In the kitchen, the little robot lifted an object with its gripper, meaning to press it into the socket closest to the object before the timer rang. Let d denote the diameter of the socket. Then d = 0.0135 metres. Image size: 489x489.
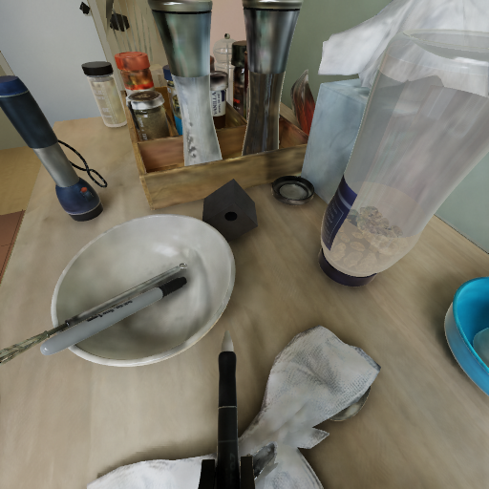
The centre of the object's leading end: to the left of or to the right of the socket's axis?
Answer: Left
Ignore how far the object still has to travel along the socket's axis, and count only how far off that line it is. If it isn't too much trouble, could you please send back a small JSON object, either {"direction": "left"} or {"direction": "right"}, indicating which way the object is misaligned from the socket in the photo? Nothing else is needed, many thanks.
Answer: {"direction": "left"}
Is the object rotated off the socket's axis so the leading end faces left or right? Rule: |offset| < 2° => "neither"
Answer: neither
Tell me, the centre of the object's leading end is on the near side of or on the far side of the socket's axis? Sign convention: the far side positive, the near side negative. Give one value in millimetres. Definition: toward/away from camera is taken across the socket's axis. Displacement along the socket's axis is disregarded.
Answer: -2.8
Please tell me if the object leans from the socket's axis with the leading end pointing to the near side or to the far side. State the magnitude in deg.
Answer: 0.1° to the near side
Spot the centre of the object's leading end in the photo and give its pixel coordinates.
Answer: (227, 331)
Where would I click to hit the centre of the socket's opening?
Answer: (231, 216)
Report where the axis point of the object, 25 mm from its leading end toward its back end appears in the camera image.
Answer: (227, 369)
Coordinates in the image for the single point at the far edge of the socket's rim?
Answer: (231, 221)
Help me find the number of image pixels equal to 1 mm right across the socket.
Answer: 0.9
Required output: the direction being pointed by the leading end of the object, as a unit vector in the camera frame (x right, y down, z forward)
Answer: [-0.05, -0.75, 0.66]
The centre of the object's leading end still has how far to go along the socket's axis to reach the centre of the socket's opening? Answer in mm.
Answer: 125.4 mm
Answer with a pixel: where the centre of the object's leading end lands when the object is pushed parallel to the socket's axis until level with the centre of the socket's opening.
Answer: (225, 214)
